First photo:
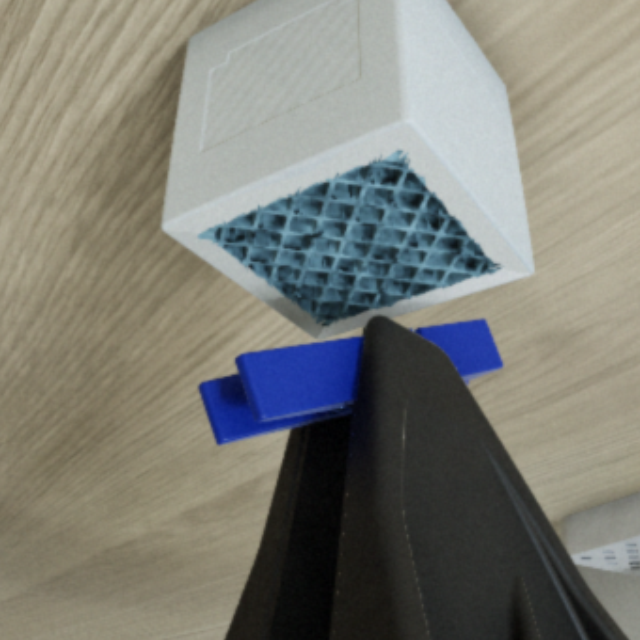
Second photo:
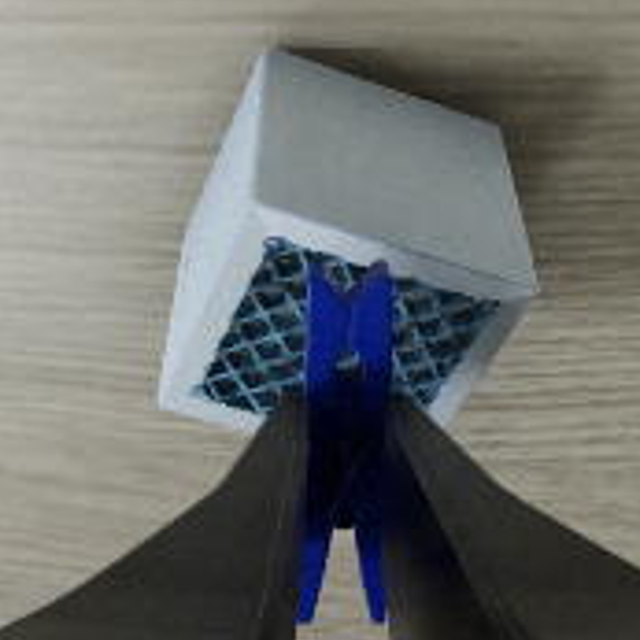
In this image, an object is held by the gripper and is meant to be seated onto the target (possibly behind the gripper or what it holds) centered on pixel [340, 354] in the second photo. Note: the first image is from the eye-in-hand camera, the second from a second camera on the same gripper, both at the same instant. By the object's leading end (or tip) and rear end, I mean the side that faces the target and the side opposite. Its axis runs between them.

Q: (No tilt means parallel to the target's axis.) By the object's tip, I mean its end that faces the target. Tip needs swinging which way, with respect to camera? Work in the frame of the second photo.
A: Toward the camera.
